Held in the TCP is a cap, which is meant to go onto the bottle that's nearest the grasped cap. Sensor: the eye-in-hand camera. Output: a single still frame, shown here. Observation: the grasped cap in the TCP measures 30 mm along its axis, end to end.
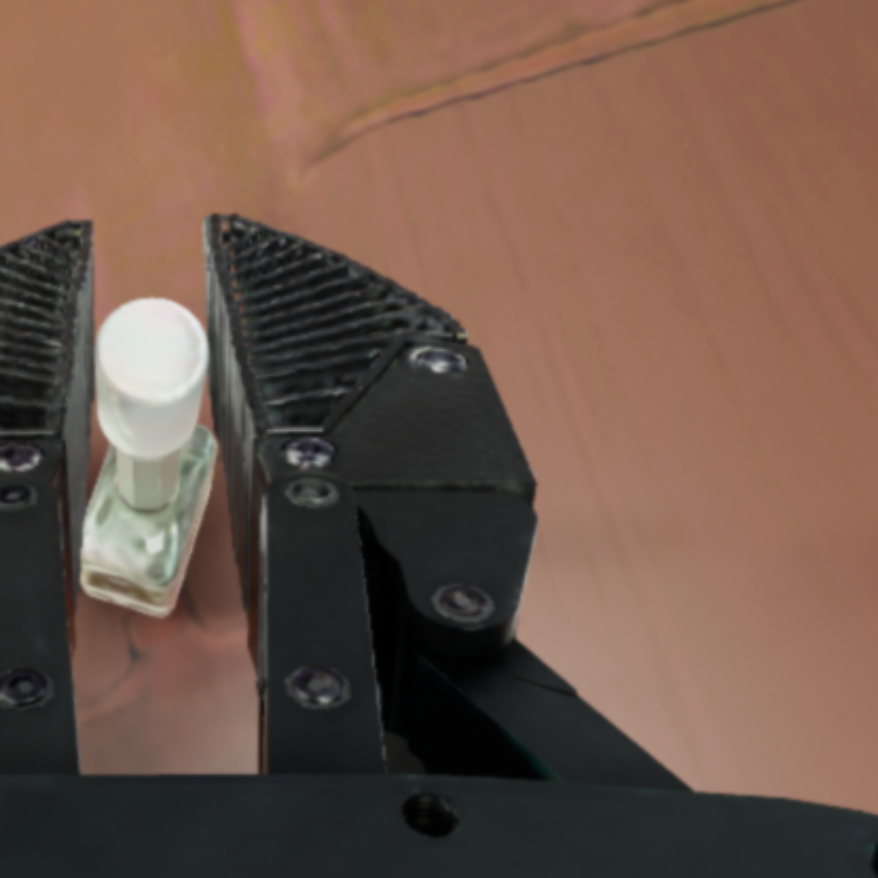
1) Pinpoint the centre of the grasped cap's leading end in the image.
x=147, y=409
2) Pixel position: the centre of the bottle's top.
x=147, y=431
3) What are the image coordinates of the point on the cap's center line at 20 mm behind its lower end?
x=150, y=371
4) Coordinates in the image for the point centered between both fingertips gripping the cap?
x=149, y=297
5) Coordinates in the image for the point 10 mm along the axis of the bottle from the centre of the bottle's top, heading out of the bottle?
x=148, y=409
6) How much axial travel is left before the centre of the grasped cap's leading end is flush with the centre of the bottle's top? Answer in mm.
23 mm
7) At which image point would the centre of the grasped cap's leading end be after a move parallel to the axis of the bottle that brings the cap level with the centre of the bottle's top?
x=147, y=460
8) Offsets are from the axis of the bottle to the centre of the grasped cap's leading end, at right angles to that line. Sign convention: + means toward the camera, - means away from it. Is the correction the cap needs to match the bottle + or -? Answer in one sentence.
The correction is -.
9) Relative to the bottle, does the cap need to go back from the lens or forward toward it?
Back from the lens, 6 mm.
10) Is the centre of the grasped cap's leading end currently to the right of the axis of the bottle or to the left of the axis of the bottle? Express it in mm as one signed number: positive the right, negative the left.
0
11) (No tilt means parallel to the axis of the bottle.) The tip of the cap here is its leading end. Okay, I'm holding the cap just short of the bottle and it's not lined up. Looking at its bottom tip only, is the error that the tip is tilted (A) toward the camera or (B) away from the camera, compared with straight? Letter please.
B
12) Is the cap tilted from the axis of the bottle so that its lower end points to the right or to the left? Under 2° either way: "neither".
neither
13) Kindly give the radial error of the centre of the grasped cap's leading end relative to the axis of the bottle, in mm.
6
